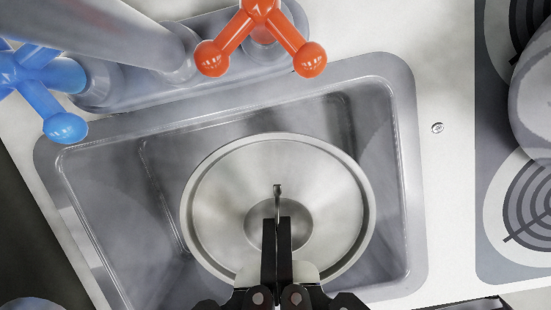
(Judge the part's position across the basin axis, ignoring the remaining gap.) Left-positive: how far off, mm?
-22.8 mm
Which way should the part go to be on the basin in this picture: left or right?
left
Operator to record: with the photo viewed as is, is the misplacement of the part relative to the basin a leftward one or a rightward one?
Rightward
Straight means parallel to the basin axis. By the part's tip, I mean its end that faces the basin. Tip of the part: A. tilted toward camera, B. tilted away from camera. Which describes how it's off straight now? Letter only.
A
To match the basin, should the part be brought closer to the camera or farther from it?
Farther
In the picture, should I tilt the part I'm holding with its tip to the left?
No
